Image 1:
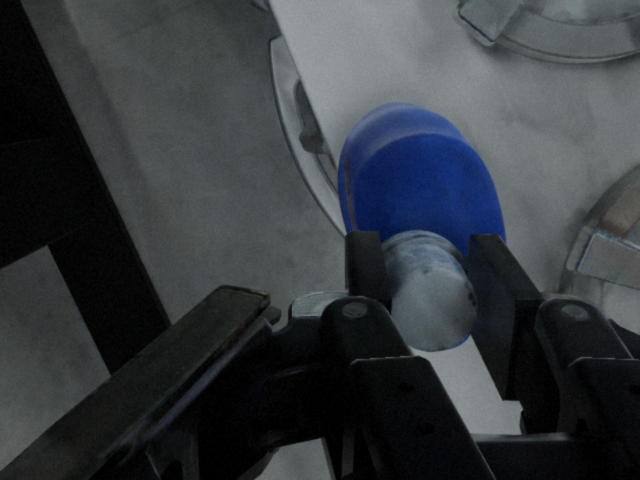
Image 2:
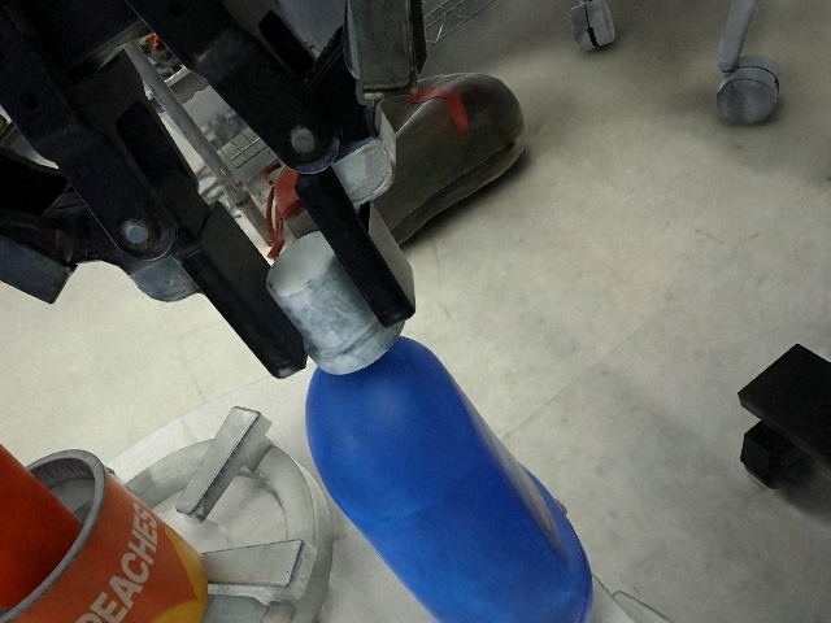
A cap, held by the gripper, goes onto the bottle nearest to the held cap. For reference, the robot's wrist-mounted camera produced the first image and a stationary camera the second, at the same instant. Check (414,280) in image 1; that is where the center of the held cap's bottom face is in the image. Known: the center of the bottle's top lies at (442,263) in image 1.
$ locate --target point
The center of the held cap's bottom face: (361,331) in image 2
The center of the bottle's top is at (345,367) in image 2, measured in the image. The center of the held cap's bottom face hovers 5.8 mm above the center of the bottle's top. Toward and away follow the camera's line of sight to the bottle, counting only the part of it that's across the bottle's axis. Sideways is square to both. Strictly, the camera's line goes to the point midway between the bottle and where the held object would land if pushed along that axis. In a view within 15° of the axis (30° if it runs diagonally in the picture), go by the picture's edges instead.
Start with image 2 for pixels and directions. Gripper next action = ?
Tilt the cap's rear end 4 degrees to the right and 2 degrees toward the viewer, pivoting on its leading end. Move the cap 8.1 mm to the left. Then slide it straight on.
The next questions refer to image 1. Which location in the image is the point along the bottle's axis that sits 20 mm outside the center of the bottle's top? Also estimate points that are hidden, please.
(454,283)
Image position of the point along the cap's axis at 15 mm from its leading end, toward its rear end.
(426,298)
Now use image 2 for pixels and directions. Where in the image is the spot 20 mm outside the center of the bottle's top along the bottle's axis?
(302,312)
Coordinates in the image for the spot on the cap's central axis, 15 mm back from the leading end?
(325,289)
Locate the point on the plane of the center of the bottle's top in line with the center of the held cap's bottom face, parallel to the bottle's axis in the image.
(372,346)
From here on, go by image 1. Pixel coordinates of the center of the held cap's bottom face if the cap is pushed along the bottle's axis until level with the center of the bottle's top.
(412,275)
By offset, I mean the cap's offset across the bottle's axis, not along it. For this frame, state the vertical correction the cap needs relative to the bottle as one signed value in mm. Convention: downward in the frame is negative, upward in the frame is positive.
+3.1 mm
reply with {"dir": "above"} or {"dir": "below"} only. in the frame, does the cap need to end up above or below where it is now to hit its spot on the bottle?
{"dir": "above"}
